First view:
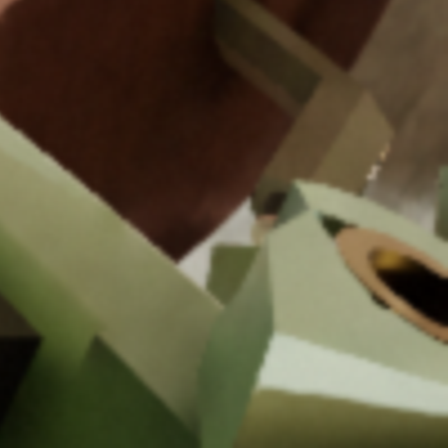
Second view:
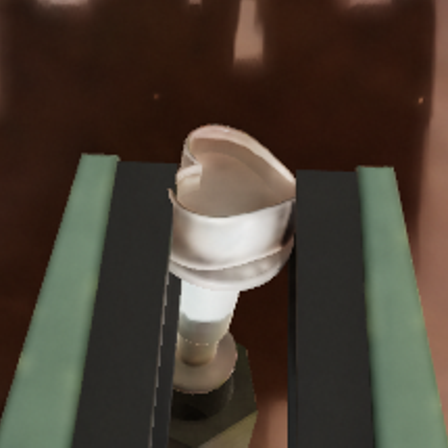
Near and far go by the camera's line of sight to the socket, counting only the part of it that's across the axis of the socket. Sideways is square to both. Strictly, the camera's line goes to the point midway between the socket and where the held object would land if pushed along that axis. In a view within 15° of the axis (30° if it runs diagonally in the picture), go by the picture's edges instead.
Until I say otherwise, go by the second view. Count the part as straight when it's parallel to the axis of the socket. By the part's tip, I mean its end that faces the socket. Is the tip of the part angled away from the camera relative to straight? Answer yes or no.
yes
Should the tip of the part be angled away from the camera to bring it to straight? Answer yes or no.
no
